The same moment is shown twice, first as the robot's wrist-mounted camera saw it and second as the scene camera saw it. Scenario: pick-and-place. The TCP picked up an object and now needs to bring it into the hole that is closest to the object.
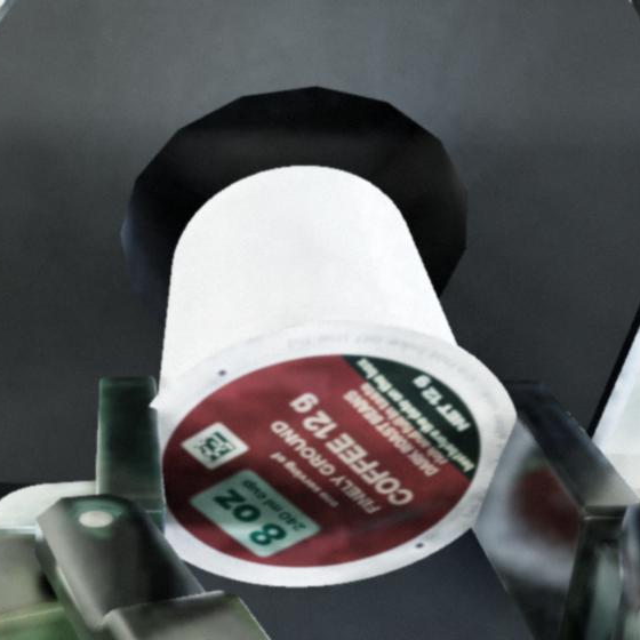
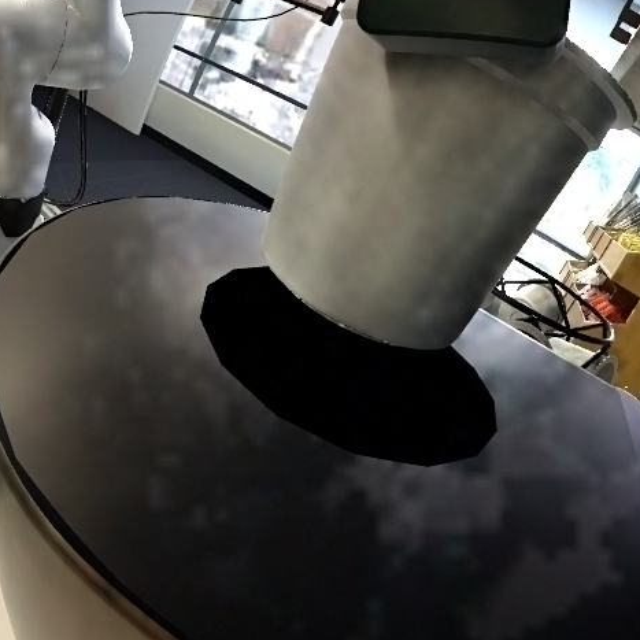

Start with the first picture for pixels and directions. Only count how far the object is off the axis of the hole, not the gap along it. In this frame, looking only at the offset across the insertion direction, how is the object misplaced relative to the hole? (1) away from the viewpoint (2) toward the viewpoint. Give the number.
2

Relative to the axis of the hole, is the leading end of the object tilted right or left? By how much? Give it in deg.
Left, 1°

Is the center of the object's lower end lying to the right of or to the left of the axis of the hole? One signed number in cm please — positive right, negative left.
-0.09

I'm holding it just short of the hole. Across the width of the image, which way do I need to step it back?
To the right.

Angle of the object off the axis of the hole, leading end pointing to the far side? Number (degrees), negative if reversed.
0

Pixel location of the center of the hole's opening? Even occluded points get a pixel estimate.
x=292, y=239

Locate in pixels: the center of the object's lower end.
x=288, y=257

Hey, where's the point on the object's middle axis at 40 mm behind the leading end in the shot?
x=314, y=443

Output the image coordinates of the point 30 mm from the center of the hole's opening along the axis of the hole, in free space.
x=305, y=364

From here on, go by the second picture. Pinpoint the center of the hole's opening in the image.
x=355, y=349

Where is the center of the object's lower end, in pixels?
x=356, y=292

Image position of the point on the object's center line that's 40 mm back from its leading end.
x=473, y=73

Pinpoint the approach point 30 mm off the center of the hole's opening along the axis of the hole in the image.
x=436, y=195

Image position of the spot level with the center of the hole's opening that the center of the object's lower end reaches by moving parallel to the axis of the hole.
x=333, y=340

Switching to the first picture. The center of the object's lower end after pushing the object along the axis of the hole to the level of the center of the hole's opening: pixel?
x=285, y=219

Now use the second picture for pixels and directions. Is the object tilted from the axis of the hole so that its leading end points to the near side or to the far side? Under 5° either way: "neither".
neither
